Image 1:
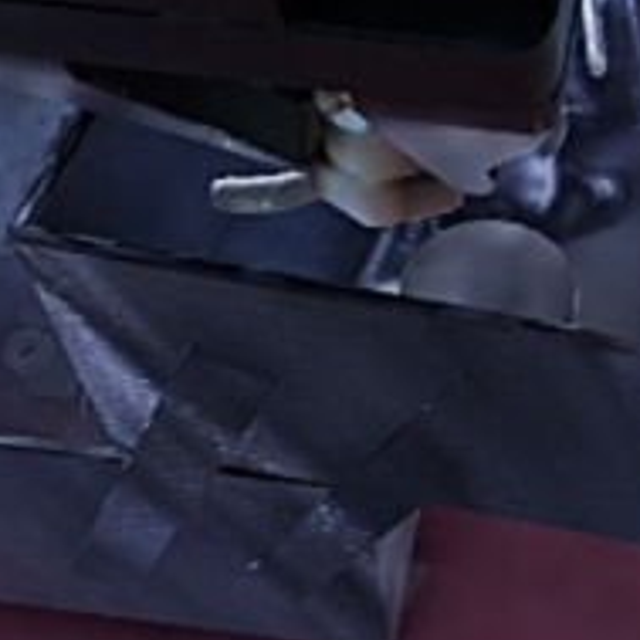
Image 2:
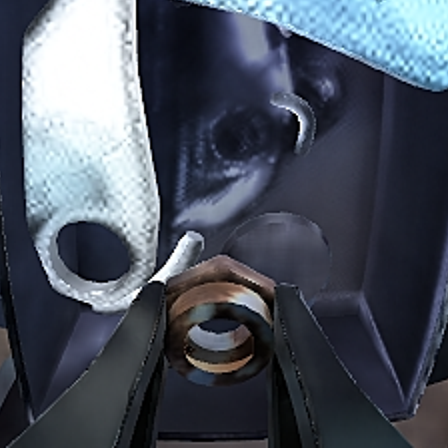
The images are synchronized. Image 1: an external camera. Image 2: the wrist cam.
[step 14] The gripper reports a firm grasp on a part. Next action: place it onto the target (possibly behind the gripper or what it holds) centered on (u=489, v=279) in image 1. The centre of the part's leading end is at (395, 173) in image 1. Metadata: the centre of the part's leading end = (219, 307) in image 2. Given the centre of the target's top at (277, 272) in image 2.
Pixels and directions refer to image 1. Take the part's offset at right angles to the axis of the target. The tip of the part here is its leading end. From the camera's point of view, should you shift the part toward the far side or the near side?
The near side
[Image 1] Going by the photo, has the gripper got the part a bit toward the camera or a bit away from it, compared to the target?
A bit away from the camera, 6 mm.
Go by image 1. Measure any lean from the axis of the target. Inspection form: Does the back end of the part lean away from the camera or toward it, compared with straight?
The back end leans 5° away from the camera.
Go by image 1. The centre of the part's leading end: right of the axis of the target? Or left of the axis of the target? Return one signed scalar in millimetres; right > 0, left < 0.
-15
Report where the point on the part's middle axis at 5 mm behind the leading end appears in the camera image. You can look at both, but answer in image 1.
(393, 148)
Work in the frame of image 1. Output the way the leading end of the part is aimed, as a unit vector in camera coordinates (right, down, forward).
[0.02, 0.61, 0.79]
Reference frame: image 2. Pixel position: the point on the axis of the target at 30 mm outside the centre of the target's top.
(296, 340)
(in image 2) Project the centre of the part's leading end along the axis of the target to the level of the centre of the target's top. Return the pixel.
(217, 265)
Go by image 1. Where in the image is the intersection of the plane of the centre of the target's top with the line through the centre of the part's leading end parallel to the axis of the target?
(402, 255)
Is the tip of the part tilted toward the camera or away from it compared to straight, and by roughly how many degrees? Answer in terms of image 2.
Away from the camera, 4°
